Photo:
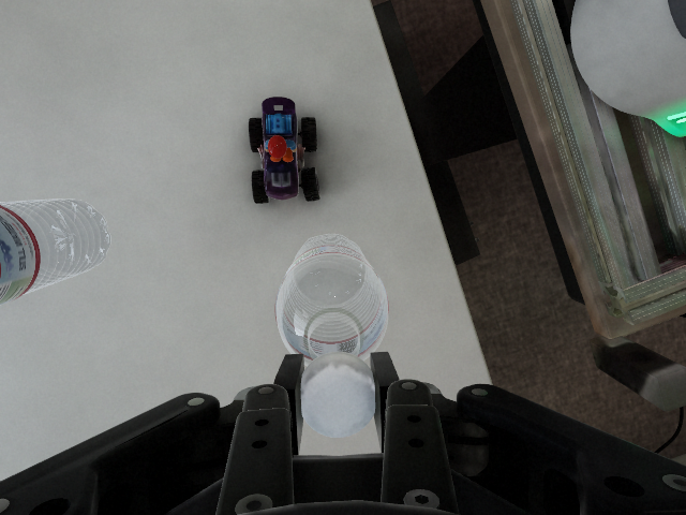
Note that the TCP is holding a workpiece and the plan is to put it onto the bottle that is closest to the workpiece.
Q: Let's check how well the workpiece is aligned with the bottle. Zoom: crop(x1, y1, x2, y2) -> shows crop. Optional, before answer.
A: crop(270, 280, 450, 460)
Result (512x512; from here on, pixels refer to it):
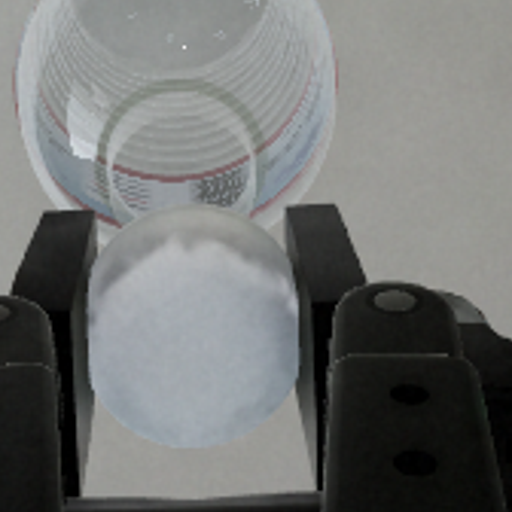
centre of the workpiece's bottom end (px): (191, 307)
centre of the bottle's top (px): (182, 186)
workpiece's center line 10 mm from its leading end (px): (193, 339)
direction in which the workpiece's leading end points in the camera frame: [-0.03, -0.09, 1.00]
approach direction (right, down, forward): [-0.04, -0.15, 0.99]
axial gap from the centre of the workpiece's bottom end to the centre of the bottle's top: 26.5 mm
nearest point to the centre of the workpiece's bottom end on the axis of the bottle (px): (187, 259)
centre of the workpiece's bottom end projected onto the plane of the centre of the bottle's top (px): (186, 228)
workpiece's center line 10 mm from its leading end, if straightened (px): (194, 344)

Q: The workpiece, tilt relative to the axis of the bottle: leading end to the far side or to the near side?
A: far side

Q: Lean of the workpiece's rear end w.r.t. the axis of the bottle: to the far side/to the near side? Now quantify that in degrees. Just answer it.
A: 4 deg to the near side

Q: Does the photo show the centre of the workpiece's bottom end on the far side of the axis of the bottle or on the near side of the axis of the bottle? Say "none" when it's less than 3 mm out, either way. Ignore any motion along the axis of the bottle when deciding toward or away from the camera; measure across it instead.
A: far side
